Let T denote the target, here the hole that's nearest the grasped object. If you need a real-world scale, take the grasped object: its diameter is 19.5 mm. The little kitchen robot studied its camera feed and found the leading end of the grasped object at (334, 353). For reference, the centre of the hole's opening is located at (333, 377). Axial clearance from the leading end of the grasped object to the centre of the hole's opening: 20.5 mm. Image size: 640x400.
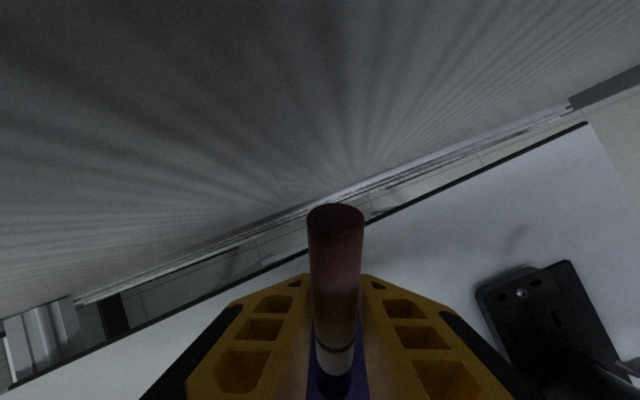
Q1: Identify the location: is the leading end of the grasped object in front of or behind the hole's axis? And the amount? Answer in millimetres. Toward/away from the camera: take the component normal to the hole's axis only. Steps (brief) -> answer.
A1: Leading end at (334, 353), hole at (333, 377)
Gap along the axis ≈ 20.5 mm
Pushed straight in, it lands at (331, 372)
Its miss has a component of 3.8 px away from the viewer
Scale that way ≈ 2.1 px/mm
Offset = 3.8 / 2.1 = 1.8 mm
Answer: Behind, 1.8 mm
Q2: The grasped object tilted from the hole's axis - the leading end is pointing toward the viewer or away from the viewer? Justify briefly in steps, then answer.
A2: If it were straight, the grasped object would be seen about 26° from end-on
It's seen about 24° from end-on
Its rear end leans 26 - 24 = 2° toward the viewer, so its leading end points away from the viewer
Answer: Away
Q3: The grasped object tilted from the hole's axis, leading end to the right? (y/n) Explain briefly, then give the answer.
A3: Leading end at (334, 353)
50 mm back along its center line: (335, 291)
If it were straight, that would be at (344, 290)
The difference has a component of 9.2 px to the left
At about 2.39 px/mm, that's 9.2 / 2.39 = 3.8 mm
Its rear end leans asin(3.8 / 50) = 4° that way, so its leading end points to the right
Answer: Yes
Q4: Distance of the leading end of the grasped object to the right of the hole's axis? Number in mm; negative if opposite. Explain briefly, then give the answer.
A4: Leading end at (334, 353), hole at (333, 377)
Gap along the axis ≈ 20.5 mm
Pushed straight in, it lands at (331, 372)
Its miss has a component of 2.1 px to the left
Scale that way ≈ 1.78 px/mm
Offset = 2.1 / 1.78 = 1.2 mm
Answer: -1.2
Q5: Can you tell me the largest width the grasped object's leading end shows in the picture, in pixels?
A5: 43 px
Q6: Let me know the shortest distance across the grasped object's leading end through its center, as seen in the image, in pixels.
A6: 36 px
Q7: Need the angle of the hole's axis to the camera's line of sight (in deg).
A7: 22°
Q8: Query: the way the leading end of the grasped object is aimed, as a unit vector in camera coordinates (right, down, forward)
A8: [0.03, 0.89, 0.46]
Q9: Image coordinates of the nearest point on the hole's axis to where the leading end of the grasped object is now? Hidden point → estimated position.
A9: (336, 358)
